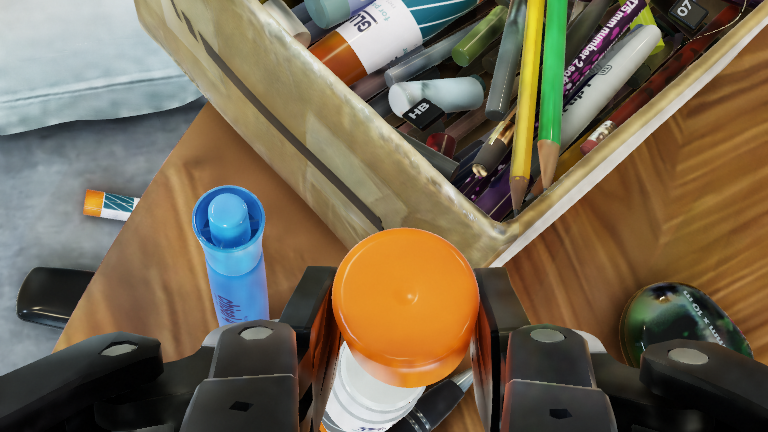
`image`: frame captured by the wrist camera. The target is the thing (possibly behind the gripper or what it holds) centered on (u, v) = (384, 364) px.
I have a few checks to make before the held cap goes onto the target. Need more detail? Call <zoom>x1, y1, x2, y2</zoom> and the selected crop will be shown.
<zoom>290, 172, 550, 432</zoom>
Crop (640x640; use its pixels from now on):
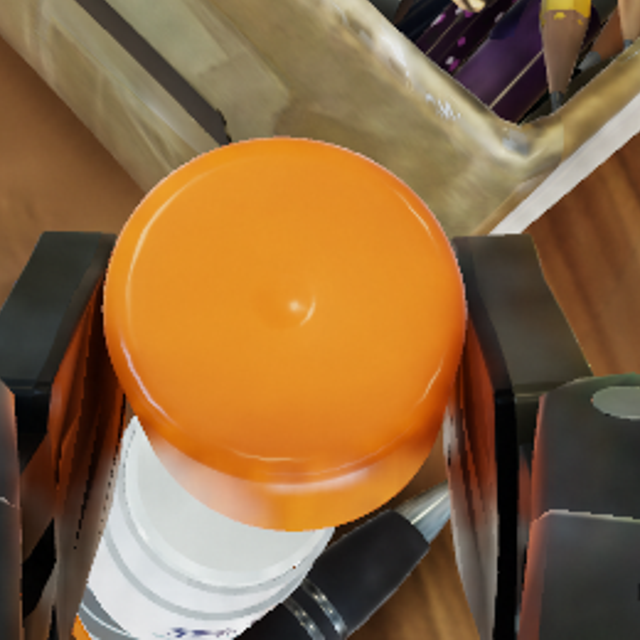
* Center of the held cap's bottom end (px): [289, 375]
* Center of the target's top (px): [233, 474]
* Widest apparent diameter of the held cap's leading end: 314 px
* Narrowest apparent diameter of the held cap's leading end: 300 px
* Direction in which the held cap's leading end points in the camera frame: [0.03, 0.37, 0.93]
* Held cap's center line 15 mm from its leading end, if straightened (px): [323, 329]
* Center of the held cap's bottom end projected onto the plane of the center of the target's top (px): [233, 452]

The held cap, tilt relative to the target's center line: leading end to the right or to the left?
Right

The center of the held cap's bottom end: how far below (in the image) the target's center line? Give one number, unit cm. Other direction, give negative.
-0.23

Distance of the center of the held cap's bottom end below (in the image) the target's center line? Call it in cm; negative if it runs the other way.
-0.23
